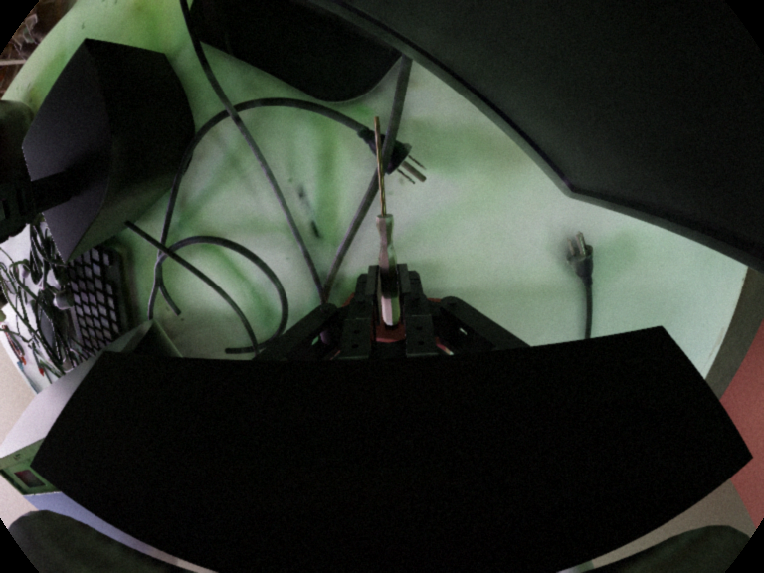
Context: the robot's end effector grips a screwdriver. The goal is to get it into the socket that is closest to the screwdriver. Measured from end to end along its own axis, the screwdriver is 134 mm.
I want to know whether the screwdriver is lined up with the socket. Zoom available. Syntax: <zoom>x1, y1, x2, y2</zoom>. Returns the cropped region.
<zoom>350, 240, 450, 340</zoom>
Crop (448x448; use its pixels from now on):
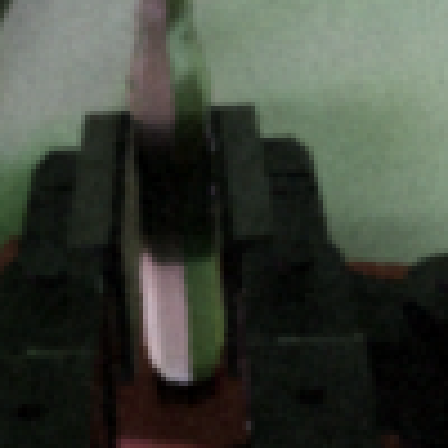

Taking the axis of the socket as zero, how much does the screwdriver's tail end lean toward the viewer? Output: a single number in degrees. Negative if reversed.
2
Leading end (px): (186, 363)
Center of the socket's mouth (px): (185, 380)
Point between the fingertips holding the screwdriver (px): (175, 189)
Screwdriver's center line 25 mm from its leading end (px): (176, 225)
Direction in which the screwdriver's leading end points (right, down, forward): [0.08, 0.88, 0.48]

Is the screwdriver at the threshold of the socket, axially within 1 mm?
No
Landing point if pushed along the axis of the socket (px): (188, 379)
